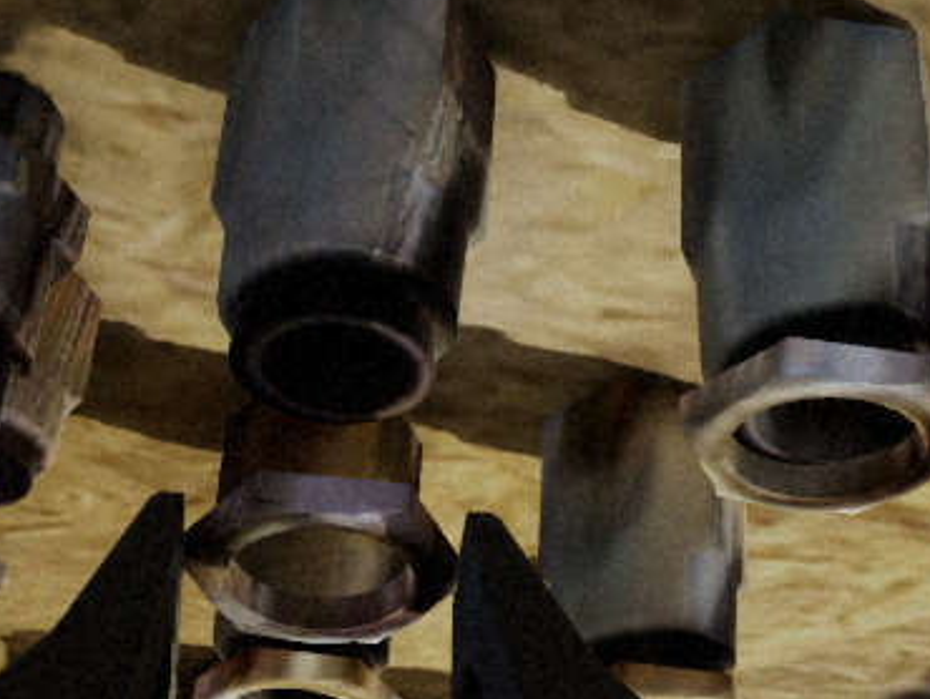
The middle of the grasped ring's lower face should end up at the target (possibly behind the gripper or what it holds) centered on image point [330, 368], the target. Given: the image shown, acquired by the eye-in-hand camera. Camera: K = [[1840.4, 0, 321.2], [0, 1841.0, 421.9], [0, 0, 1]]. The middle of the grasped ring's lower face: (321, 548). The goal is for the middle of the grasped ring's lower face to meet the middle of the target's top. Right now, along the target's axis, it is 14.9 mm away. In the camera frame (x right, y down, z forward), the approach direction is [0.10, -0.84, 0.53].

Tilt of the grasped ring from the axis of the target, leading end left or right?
left
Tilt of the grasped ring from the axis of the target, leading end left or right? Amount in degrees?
3 degrees left
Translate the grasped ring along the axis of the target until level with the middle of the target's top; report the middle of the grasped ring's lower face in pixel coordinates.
(335, 425)
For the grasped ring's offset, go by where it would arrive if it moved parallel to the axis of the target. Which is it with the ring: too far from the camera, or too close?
Too far from the camera, 11 mm.
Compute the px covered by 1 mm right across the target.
9.8
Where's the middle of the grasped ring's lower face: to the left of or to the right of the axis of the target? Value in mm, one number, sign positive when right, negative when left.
1
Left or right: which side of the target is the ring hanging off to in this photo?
right
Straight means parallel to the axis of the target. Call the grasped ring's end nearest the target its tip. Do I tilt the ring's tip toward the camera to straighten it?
Yes.
